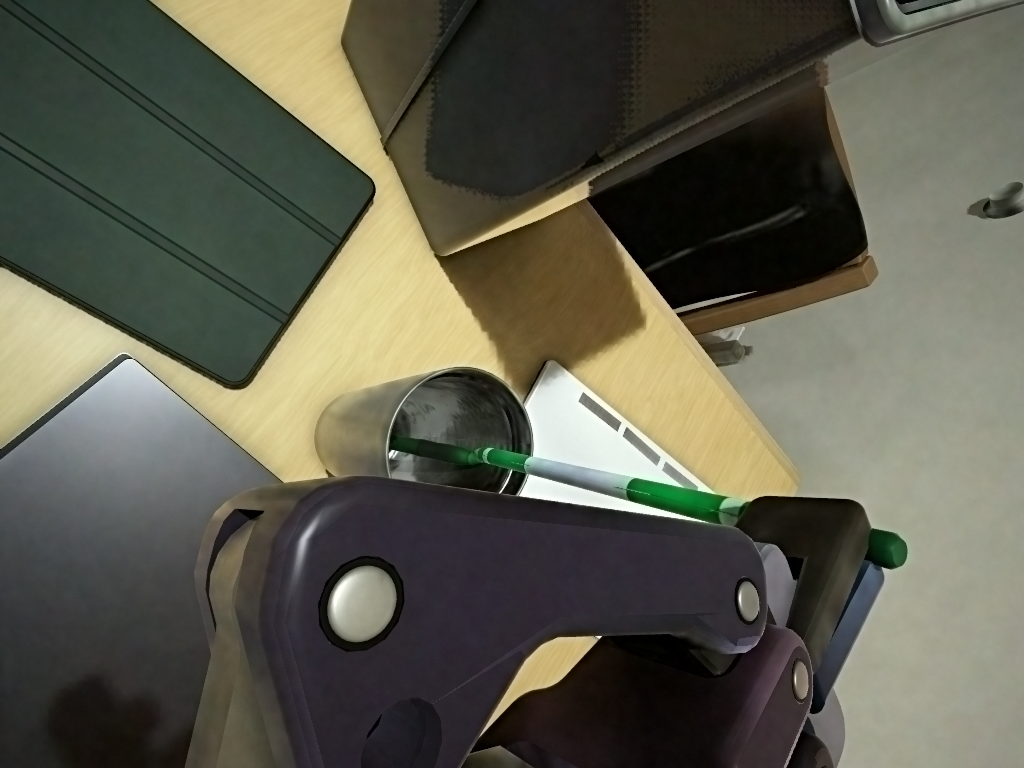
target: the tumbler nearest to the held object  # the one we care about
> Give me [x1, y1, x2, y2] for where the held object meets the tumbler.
[310, 300, 640, 630]
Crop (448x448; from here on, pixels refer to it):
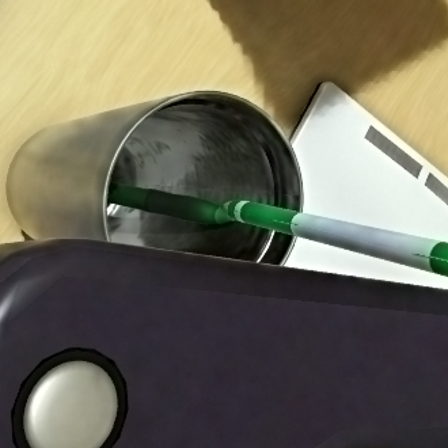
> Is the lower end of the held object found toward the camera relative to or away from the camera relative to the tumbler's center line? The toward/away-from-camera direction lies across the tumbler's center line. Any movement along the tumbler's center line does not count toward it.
Away
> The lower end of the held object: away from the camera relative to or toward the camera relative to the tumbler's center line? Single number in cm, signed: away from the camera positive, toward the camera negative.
0.4
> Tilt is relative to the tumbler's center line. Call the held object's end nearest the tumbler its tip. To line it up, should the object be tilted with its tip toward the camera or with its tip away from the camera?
Tilt it 3° with its tip toward the camera.
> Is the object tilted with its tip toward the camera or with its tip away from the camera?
It's tilted 3° with its tip away from the camera.
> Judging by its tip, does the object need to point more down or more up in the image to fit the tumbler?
down
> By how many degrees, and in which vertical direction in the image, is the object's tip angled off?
2° up
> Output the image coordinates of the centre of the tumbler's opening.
(210, 201)
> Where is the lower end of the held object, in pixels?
(222, 206)
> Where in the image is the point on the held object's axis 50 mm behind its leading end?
(290, 222)
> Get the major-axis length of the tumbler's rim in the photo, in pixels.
215 px
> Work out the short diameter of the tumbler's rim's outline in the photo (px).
190 px
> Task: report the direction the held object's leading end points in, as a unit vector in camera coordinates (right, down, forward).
[-0.47, 0.02, 0.88]
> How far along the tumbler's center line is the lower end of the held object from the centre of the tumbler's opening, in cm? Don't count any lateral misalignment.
0.2 cm
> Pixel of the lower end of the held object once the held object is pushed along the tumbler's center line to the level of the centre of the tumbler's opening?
(220, 206)
